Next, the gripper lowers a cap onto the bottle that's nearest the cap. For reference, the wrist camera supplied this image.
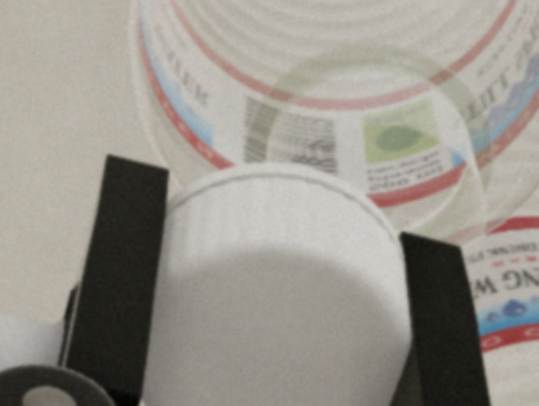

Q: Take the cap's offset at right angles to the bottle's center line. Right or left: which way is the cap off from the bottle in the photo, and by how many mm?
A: Left, 11 mm
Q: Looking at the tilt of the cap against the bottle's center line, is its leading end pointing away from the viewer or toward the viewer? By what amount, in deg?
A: 0°
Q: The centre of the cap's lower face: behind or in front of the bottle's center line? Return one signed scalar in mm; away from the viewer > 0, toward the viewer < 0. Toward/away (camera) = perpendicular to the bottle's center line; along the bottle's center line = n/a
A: 1
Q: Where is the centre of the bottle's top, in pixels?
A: (368, 163)
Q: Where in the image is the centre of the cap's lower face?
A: (271, 279)
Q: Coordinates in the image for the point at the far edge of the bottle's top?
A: (370, 268)
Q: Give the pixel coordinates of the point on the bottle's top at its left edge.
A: (243, 167)
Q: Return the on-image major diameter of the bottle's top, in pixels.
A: 249 px
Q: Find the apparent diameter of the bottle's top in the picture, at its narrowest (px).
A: 217 px
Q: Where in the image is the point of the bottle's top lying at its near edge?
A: (366, 47)
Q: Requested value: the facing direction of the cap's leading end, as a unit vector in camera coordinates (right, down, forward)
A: [0.00, -0.51, 0.86]
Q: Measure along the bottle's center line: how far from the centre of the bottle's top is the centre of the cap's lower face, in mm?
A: 23 mm
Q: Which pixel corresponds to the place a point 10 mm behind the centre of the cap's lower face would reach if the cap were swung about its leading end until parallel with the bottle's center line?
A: (270, 335)
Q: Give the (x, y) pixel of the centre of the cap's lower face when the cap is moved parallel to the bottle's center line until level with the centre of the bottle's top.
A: (274, 173)
